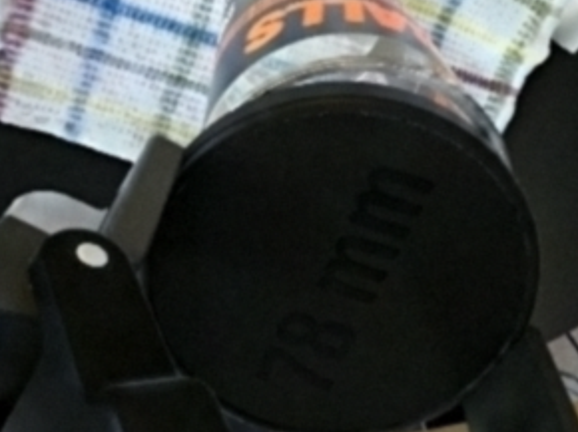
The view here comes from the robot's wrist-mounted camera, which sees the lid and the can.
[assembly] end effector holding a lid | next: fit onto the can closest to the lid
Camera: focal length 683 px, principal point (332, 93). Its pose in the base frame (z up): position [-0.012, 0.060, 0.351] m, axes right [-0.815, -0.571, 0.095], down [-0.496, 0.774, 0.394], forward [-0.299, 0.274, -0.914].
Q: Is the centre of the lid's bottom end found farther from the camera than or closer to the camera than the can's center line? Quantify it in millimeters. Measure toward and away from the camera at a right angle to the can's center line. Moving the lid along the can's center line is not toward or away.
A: 0.0 mm

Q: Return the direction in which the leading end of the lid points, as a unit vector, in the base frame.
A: [-0.08, 0.01, -1.00]

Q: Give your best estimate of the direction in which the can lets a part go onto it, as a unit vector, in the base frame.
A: [0.00, 0.00, -1.00]

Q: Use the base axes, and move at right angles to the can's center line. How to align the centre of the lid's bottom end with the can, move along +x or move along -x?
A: -x

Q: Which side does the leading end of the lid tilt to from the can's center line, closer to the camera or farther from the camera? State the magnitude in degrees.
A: farther, 4°

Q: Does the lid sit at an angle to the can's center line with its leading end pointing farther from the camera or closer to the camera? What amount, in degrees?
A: farther, 4°

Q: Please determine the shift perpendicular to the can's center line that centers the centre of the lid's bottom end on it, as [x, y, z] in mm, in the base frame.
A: [-3.5, -3.5, 0.0]

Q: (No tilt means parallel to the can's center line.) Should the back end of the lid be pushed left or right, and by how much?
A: Right, 3°

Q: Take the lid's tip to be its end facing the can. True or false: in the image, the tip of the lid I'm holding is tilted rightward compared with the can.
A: True

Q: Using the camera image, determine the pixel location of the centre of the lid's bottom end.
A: (339, 260)

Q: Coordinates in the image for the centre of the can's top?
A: (353, 213)

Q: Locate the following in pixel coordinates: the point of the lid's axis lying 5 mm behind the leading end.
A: (340, 274)

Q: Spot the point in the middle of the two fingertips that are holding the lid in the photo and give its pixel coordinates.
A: (337, 243)

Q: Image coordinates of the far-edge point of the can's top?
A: (376, 337)

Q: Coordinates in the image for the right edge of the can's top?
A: (514, 181)

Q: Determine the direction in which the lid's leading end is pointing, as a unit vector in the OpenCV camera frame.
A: [-0.03, -0.34, 0.94]

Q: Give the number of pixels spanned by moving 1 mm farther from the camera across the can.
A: 3.7

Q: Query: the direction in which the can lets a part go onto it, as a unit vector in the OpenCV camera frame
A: [-0.10, -0.39, 0.91]

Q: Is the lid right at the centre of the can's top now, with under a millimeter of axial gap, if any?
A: no

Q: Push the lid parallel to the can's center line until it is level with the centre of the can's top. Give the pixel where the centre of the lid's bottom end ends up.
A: (331, 217)

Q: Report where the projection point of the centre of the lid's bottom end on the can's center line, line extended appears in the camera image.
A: (362, 255)
